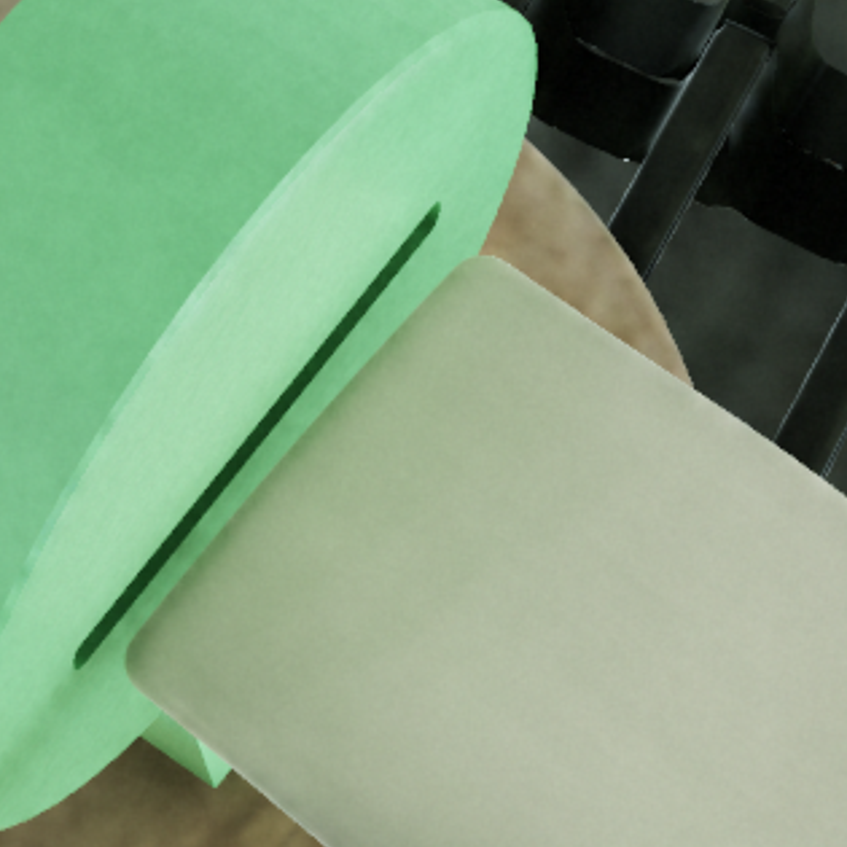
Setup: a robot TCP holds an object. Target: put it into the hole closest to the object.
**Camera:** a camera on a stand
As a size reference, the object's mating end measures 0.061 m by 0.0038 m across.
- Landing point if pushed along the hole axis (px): (264, 428)

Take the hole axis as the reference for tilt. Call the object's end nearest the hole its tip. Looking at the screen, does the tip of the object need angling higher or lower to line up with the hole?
Lower

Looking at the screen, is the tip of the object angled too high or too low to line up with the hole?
Too high

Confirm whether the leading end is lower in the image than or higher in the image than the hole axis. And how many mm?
0.3 mm higher
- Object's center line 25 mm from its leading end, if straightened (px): (490, 581)

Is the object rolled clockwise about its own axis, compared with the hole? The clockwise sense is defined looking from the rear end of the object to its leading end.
No

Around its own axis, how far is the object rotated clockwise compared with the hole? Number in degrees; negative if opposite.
-3
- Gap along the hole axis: 3.5 mm

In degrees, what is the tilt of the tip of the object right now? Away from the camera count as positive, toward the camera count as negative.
+2°

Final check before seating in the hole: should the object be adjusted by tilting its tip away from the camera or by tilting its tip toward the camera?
It should be adjusted by tilting its tip 2° toward the camera.
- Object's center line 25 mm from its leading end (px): (482, 590)
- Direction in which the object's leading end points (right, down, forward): [-0.78, -0.58, 0.23]
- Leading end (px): (291, 446)

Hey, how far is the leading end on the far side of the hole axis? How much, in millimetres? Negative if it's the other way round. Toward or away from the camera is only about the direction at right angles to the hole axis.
0.0

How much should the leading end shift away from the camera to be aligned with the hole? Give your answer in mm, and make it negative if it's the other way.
0.0
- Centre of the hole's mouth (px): (262, 430)
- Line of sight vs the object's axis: 75°
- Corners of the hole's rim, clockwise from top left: (441, 195), (439, 221), (75, 676), (71, 655)
